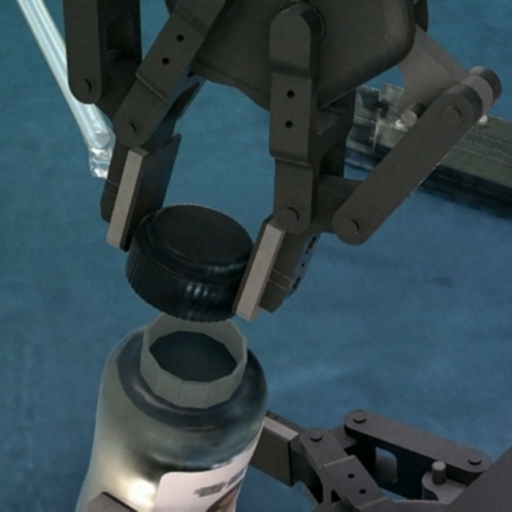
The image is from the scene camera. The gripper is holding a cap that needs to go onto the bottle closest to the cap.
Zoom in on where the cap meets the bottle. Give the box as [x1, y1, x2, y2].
[30, 180, 260, 410]
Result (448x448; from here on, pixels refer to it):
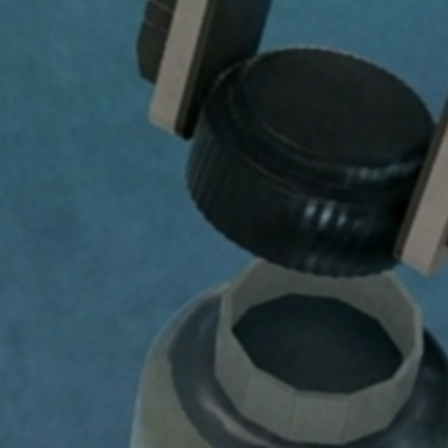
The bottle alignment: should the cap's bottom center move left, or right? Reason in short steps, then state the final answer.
Bottom at (306, 199), bottle at (322, 319)
Gap along the axis ≈ 27.4 mm
Pushed straight on, it lands at (283, 306)
Its miss has a component of 41.2 px left
Scale that way ≈ 5.77 px/mm
Offset = 41.2 / 5.77 = 7.1 mm
Final answer: right
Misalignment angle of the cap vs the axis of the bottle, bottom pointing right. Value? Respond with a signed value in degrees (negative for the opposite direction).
-4
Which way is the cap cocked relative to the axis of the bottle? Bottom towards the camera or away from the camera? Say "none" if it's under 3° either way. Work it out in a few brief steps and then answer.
If it were straight, the cap would be seen about 44° from end-on
It's seen about 55° from end-on
Its tail end leans 55 - 44 = 11° away from the camera, so its bottom points towards the camera
Final answer: towards
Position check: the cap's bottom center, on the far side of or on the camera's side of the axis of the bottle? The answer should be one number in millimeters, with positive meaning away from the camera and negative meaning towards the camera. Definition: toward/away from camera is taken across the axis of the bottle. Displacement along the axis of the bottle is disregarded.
1.2
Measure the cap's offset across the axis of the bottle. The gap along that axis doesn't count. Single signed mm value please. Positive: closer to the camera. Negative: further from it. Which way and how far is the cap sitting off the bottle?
-1.2
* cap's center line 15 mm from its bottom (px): (328, 127)
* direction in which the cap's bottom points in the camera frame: [-0.27, 0.79, 0.55]
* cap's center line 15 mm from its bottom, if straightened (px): (319, 136)
